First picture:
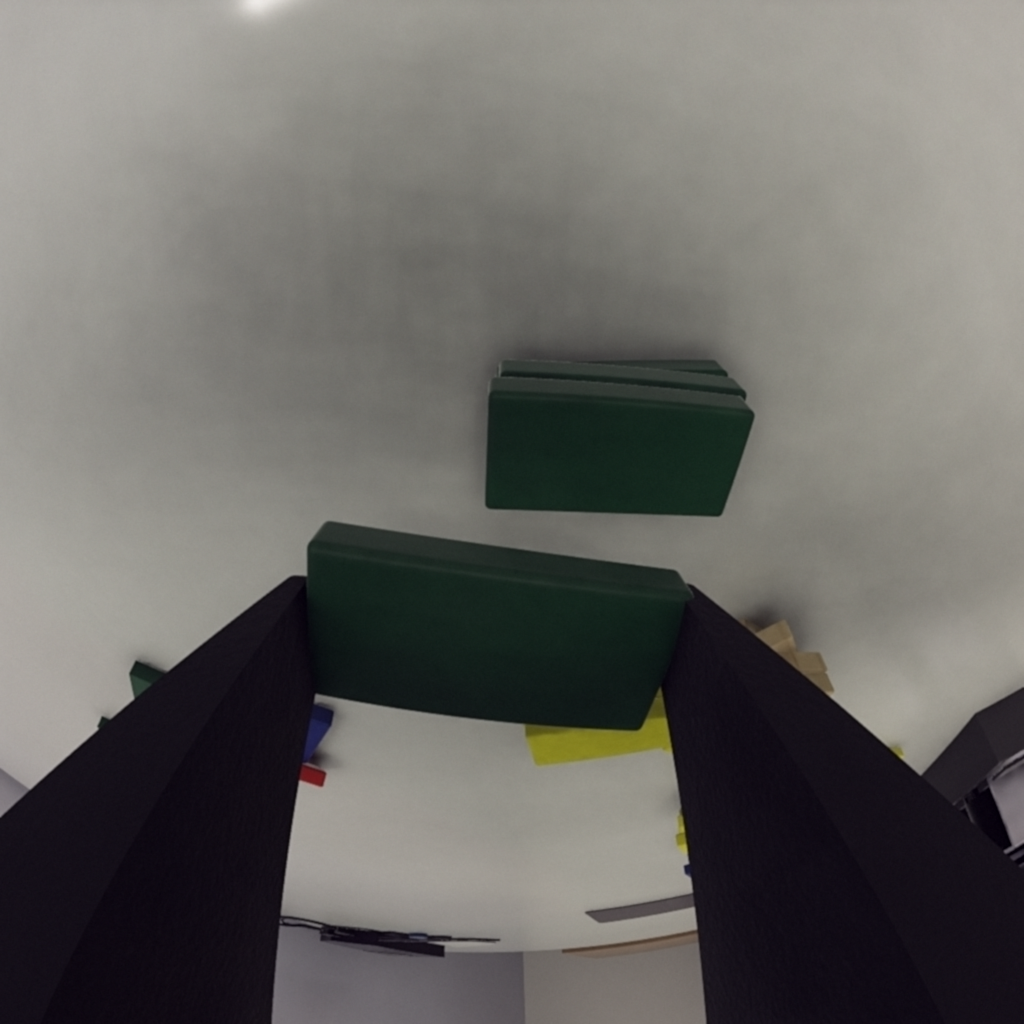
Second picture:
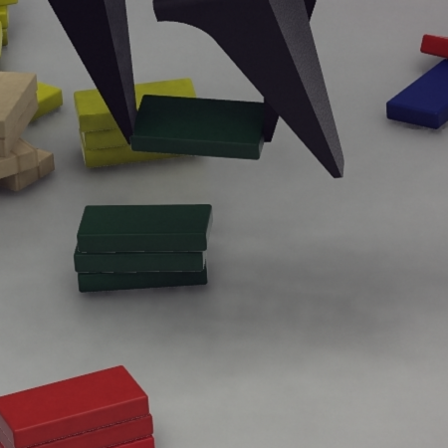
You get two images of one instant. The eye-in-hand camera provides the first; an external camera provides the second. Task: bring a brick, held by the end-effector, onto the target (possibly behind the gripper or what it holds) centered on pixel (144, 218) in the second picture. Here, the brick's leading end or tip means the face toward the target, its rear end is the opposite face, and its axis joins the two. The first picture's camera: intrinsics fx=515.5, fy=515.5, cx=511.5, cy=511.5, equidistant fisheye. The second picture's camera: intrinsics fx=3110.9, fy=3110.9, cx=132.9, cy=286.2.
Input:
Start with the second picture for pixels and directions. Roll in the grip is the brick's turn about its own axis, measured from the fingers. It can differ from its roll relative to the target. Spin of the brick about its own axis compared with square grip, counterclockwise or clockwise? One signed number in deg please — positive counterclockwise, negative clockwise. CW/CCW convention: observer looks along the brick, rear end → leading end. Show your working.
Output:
Across its leading end, its midline runs from [137, 130] to [265, 139]
Square in the fingers, that would run from [136, 136] to [266, 133]
So it's rolled about 7° clockwise
Answer: -7

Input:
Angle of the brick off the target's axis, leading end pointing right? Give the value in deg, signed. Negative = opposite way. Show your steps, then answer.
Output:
Leading end at [201, 135]
10 mm back along its center line: [198, 111]
If it were straight, that would be at [199, 106]
The difference has a component of 1.1 px left
At about 3.13 px/mm, that's 1.1 / 3.13 = 0.4 mm
Its rear end leans asin(0.4 / 10) = 2° that way, so its leading end points right
Answer: 2

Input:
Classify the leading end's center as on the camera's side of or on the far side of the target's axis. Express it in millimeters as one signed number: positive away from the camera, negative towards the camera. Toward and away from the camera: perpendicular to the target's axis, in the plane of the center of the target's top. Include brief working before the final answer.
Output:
The second picture: leading end at [201, 135], target at [144, 218]
The first picture: leading end at [492, 621], target at [621, 462]
Let g be the gap along the axis, d the offset away from the second picture's camera, and s the offset to the right in the second picture
s ≈ 20.4 mm
In the second picture it looks 25.2 mm out along the axis: 0.89 g + 0.45 d - 0.01 s = 25.2
In the first picture it looks 12.8 mm out along the axis: 0.57 g + 0.78 d - 0.26 s = 12.8
Solving: g = 26.7 mm, d = 3.7 mm
Answer: 3.7

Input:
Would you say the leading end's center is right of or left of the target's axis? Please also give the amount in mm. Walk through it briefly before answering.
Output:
Leading end at [201, 135], target at [144, 218]
Gap along the axis ≈ 26.3 mm
Pushed straight on, it lands at [206, 207]
Its miss has a component of 62.9 px right
Scale that way ≈ 3.08 px/mm
Offset = 62.9 / 3.08 = 20.4 mm
Answer: 20.4 mm right

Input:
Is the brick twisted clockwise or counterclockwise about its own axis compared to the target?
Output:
Clockwise

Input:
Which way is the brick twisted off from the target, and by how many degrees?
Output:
Clockwise, 7°

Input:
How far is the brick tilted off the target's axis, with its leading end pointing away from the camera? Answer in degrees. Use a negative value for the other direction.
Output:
16

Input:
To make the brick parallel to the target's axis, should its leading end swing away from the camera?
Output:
No
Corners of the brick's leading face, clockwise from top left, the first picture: [323, 516], [679, 567], [631, 699], [324, 662]
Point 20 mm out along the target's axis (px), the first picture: [651, 547]
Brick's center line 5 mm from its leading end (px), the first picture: [492, 646]
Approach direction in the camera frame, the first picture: [-0.02, -0.61, 0.79]
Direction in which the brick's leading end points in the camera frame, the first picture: [-0.03, -0.37, 0.93]
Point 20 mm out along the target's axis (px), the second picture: [139, 163]
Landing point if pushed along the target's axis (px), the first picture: [493, 494]

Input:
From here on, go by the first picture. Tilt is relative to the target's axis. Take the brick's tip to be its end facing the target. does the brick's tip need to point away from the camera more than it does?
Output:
no
